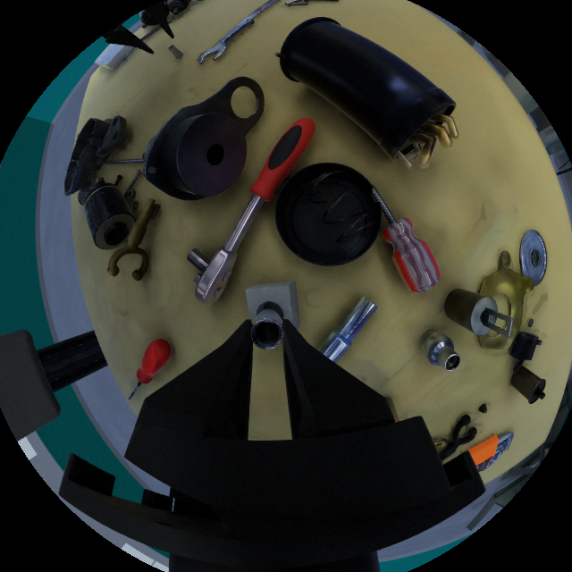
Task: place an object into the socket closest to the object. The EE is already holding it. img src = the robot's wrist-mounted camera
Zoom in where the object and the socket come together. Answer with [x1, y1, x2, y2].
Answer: [210, 270, 310, 370]
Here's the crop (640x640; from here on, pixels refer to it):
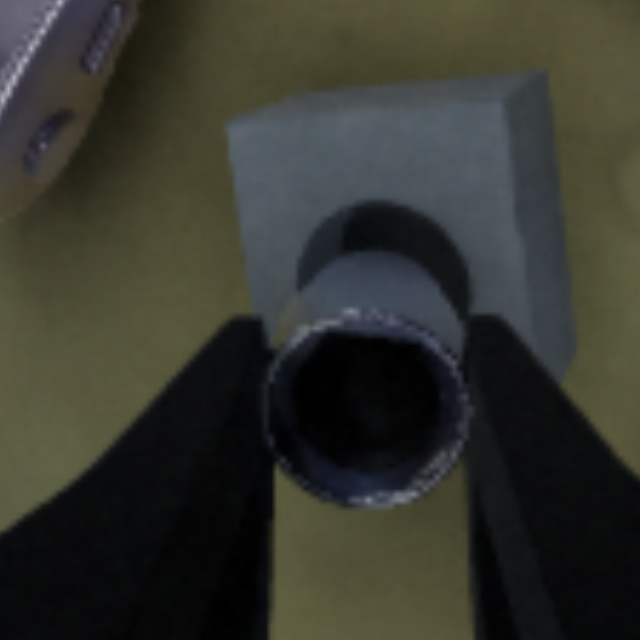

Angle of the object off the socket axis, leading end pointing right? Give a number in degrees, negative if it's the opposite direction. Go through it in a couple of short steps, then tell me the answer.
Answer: Leading end at (374, 319)
20 mm back along its center line: (366, 392)
If it were straight, that would be at (306, 386)
The difference has a component of 58.2 px right
At about 11.39 px/mm, that's 58.2 / 11.39 = 5.1 mm
Its rear end leans asin(5.1 / 20) = 15° that way, so its leading end points left
Answer: -15

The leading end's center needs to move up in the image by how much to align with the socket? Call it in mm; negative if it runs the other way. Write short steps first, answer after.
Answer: Leading end at (374, 319), socket at (382, 290)
Gap along the axis ≈ 2.9 mm
Pushed straight in, it lands at (382, 311)
Its miss has a component of 20.9 px down in the image
Scale that way ≈ 9.66 px/mm
Offset = 20.9 / 9.66 = 2.2 mm
Answer: 2.2

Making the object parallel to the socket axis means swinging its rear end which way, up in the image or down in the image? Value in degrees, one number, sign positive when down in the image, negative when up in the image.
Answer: -1

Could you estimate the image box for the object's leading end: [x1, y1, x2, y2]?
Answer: [301, 249, 447, 388]

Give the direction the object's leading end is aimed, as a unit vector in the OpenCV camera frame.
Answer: [-0.05, -0.15, 0.99]

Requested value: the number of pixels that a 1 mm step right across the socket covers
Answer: 9.7

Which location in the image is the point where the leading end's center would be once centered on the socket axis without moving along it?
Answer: (374, 298)
